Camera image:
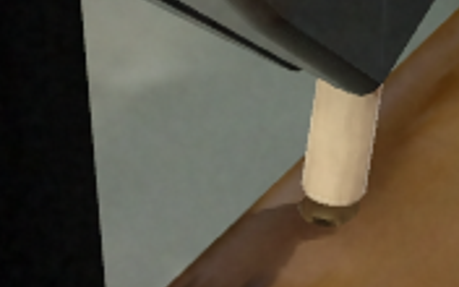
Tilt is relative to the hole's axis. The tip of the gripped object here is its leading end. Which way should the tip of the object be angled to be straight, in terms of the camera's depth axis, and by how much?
Away from the camera, 14.4°

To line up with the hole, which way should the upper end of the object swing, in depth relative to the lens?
Toward the lens

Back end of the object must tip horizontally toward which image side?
Left

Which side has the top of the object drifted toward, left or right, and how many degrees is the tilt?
Right, 10.2°
